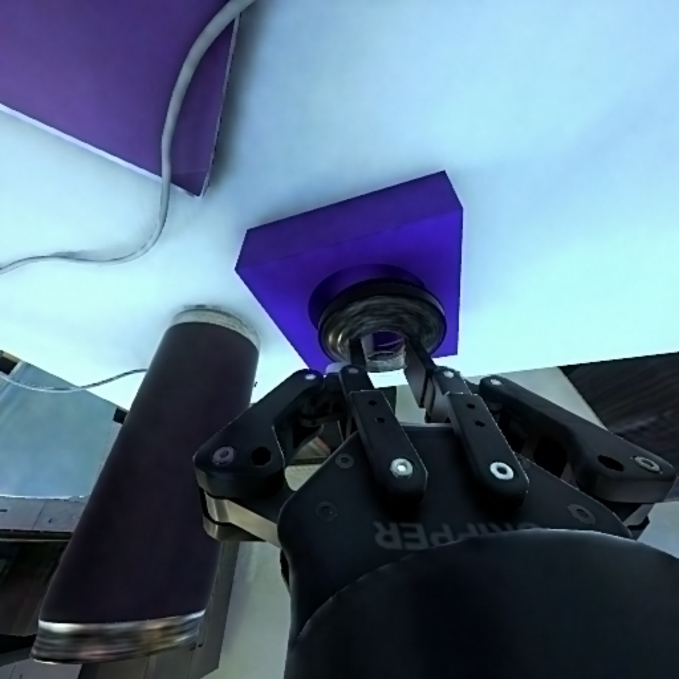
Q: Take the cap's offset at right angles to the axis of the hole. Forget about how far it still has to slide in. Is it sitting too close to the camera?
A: Yes
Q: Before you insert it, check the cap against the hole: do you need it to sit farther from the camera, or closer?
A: Farther
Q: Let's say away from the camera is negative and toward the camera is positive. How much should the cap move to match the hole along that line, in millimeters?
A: -5.8 mm
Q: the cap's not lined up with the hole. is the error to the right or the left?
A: to the right
